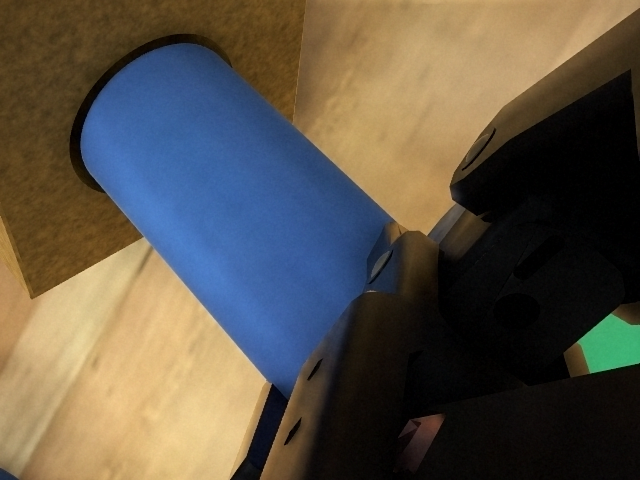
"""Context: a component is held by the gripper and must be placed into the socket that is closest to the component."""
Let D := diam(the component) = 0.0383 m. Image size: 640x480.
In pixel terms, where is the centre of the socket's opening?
(157, 118)
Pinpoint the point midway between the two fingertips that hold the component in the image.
(372, 336)
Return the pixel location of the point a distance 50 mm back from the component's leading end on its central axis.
(301, 267)
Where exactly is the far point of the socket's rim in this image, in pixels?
(195, 157)
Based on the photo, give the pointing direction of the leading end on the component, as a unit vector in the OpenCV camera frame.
[-0.65, -0.65, 0.39]
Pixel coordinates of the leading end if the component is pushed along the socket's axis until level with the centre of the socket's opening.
(150, 110)
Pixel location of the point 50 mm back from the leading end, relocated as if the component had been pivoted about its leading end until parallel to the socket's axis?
(303, 264)
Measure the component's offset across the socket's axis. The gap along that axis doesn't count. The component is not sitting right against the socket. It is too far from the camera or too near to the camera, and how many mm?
Too near to the camera, by 3.8 mm.
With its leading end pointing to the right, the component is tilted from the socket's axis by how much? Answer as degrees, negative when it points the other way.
0.7
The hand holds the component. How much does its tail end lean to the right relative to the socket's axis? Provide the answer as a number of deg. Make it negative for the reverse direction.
-0.7
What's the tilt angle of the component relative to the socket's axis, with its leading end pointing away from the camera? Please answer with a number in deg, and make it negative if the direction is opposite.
-0.1
